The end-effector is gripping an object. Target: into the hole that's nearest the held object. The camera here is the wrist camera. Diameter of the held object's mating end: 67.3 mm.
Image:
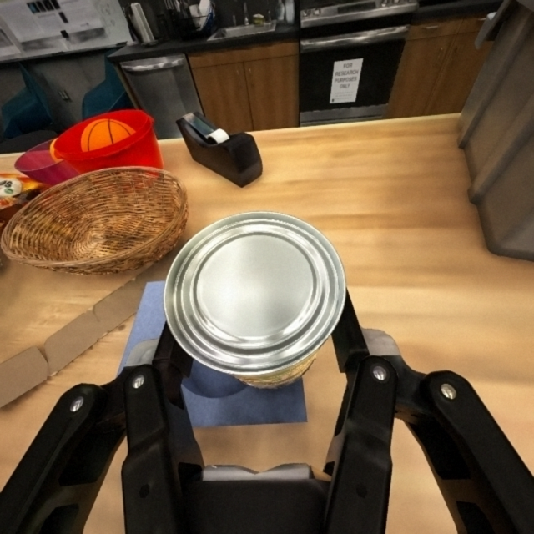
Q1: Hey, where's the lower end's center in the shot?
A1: (268, 331)

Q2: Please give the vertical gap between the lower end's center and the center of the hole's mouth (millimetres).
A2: 5.6

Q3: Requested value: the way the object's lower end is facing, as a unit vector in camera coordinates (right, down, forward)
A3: [0.08, 0.52, 0.85]

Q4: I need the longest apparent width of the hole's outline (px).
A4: 113

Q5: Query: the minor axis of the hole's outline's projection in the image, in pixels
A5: 96

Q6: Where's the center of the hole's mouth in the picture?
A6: (221, 337)

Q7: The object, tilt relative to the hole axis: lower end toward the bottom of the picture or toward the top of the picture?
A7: up

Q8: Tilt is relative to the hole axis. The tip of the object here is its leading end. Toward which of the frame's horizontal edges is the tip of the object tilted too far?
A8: Toward the top edge

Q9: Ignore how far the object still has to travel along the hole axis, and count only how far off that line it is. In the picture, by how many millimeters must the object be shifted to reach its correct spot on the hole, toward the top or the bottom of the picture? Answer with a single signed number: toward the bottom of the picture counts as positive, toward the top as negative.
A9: +1.2 mm

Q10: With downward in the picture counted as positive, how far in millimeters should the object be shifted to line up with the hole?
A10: +1.2 mm

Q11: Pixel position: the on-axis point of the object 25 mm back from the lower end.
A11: (265, 319)

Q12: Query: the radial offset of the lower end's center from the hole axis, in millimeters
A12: 33.2
